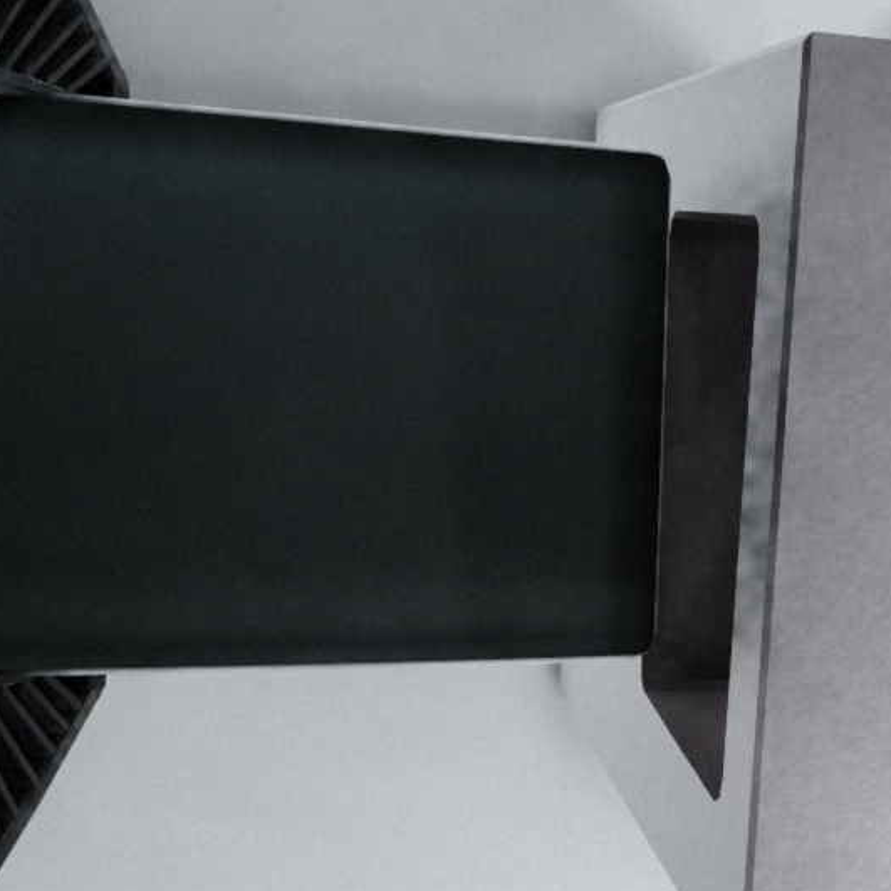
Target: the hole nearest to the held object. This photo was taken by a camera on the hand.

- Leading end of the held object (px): (617, 401)
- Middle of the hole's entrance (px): (693, 481)
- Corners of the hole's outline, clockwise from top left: (671, 211), (762, 208), (720, 807), (638, 699)
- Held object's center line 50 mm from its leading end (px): (100, 385)
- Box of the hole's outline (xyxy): [638, 208, 762, 807]
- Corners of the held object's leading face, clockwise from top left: (576, 189), (680, 146), (667, 653), (563, 619)
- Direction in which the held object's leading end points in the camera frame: [0.92, 0.04, 0.39]
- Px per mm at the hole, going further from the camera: 2.0
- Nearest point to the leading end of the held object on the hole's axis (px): (623, 478)
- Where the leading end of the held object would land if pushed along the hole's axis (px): (685, 404)

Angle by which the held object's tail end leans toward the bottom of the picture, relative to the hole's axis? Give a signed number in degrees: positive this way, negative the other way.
+1

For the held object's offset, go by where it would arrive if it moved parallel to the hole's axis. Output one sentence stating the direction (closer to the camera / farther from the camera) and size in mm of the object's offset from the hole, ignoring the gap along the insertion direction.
The object is 6 mm farther from the camera.

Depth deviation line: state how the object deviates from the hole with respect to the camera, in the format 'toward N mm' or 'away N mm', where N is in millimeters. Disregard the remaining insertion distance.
away 6 mm

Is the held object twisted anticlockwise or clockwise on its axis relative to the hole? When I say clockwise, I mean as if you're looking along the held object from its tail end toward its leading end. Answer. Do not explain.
Anticlockwise

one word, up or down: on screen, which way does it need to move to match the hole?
down

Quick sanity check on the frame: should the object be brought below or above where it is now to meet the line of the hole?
Below

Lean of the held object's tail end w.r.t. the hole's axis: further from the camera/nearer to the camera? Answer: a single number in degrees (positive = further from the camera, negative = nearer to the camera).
-7

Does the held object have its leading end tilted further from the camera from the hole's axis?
Yes
